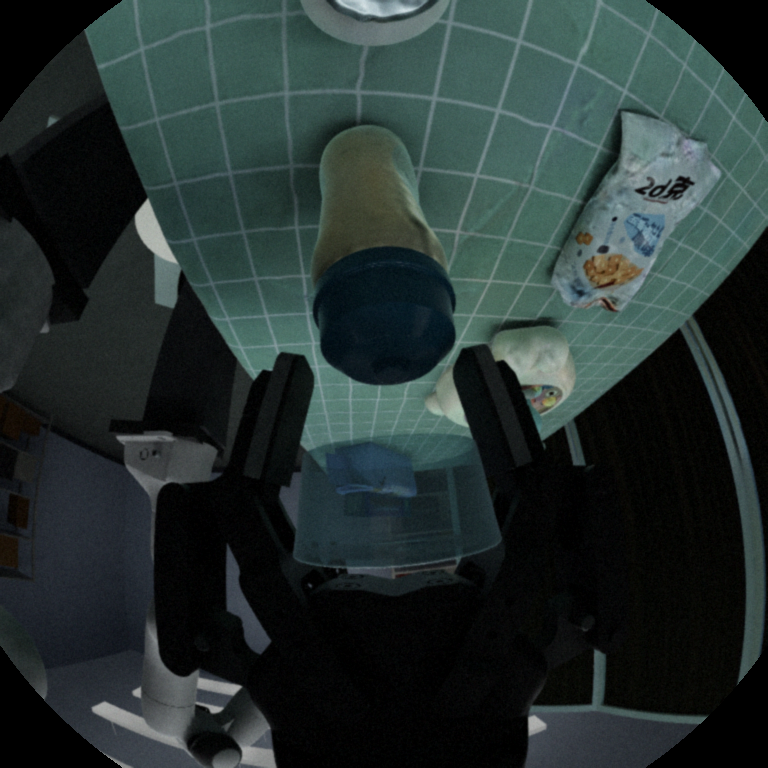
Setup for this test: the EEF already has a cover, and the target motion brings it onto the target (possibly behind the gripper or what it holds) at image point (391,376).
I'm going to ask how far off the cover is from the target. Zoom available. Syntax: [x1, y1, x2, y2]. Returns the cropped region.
[220, 310, 500, 590]
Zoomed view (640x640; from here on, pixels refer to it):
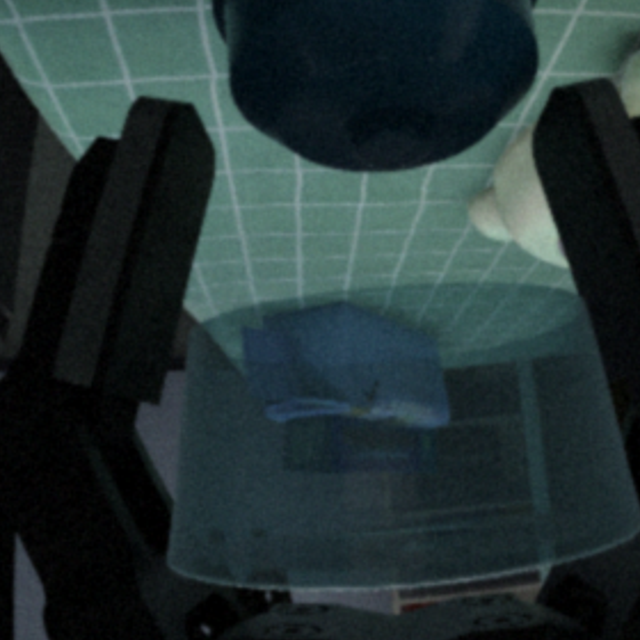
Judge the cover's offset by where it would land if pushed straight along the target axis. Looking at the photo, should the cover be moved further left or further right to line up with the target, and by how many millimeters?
Further right, 2.5 mm
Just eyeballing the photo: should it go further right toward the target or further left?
It should go further right.
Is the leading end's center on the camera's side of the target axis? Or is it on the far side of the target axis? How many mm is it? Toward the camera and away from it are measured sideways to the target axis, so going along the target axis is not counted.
far side, 2.4 mm
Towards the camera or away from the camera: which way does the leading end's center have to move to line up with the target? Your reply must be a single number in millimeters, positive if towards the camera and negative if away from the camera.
2.4
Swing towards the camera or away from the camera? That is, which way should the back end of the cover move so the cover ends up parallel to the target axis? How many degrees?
towards, 4°
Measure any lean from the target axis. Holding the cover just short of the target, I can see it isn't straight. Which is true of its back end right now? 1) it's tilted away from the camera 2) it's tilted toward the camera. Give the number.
1
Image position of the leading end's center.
(388, 333)
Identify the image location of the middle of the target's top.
(392, 151)
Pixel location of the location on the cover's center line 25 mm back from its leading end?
(405, 539)
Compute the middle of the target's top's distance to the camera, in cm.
9.5 cm
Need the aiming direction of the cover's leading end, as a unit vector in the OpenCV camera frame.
[-0.07, -0.92, 0.39]
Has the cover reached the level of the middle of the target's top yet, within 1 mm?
no
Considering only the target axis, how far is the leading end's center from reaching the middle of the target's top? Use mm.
23.4 mm
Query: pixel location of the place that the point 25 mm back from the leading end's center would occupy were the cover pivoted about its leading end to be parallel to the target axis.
(406, 540)
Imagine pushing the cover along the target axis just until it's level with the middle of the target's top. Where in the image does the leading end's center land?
(373, 161)
